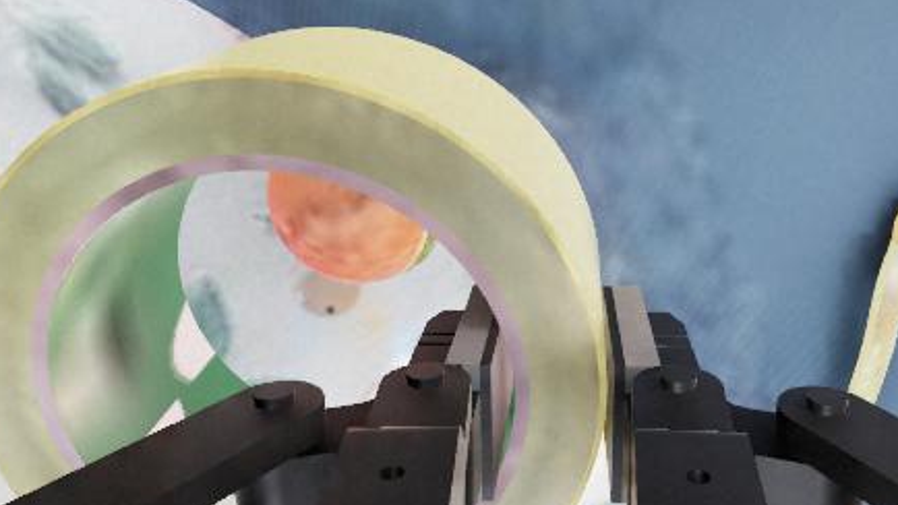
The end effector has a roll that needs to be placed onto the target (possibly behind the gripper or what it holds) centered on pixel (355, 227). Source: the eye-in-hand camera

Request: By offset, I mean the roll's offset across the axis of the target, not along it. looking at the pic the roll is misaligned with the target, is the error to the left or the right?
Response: to the right
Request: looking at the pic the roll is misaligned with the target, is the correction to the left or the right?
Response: to the left
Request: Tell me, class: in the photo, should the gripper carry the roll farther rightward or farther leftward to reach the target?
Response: It should carry it farther leftward.
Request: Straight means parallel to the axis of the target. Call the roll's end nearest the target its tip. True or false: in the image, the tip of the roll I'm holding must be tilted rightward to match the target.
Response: False
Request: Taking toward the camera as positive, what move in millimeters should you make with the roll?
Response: -3 mm
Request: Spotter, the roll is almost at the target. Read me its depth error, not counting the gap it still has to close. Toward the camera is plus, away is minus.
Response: +3 mm
